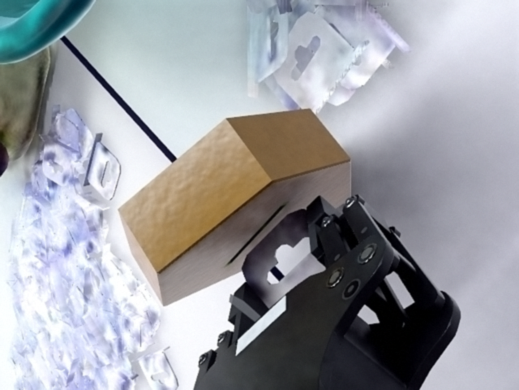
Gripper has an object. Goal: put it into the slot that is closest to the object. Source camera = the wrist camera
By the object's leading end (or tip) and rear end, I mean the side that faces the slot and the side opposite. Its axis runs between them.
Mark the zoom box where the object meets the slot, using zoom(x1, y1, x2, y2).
zoom(150, 150, 320, 320)
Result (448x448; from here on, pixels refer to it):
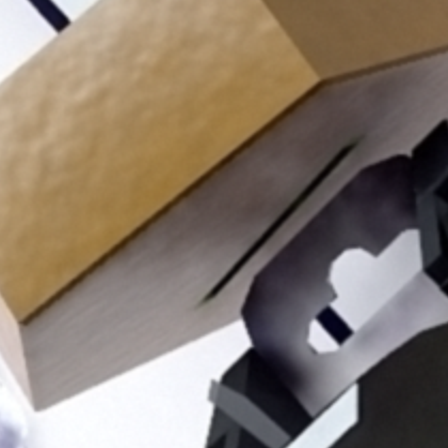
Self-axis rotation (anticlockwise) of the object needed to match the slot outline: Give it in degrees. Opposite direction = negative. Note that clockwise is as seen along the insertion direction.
20.2
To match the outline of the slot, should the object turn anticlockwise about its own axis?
yes
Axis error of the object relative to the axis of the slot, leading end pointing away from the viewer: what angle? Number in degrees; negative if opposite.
-2.8
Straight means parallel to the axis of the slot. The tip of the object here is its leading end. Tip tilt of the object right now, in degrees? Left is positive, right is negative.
+5.9°
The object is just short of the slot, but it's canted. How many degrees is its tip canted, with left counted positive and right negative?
+5.9°
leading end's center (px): x=308, y=222
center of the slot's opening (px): x=274, y=227
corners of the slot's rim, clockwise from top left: x=343, y=147, x=358, y=142, x=214, y=296, x=199, y=303
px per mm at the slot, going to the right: 6.6
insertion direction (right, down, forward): [-0.56, -0.78, 0.28]
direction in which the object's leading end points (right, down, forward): [-0.65, -0.72, 0.23]
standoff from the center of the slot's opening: 3 mm
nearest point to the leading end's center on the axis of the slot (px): x=285, y=242
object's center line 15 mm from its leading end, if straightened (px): x=367, y=305
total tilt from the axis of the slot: 6.6°
